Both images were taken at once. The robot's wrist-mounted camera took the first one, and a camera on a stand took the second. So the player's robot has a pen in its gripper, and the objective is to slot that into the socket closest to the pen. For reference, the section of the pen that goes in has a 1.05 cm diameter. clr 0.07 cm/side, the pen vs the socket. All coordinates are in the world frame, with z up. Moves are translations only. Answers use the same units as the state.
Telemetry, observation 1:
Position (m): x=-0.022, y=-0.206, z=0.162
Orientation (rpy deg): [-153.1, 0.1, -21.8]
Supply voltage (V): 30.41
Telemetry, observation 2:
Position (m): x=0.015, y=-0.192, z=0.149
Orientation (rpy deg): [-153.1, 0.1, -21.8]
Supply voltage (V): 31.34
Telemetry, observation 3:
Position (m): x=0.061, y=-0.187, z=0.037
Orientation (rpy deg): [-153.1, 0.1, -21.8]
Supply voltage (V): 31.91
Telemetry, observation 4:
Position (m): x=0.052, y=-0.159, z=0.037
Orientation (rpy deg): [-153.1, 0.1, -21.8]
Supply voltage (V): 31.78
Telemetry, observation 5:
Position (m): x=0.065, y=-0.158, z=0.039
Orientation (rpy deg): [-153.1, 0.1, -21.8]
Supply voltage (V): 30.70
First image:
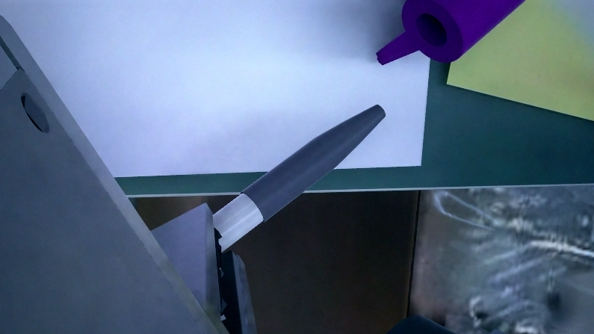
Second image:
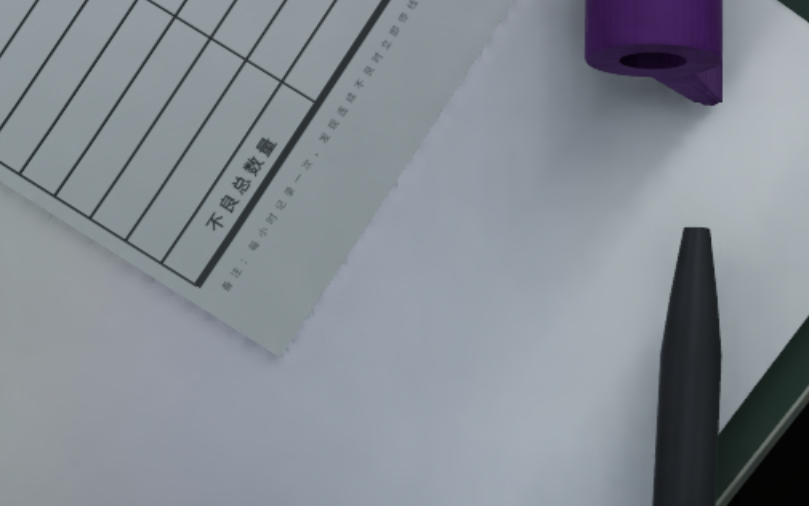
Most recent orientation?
[-153.1, 0.1, -21.8]
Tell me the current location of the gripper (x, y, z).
x=0.065, y=-0.158, z=0.039
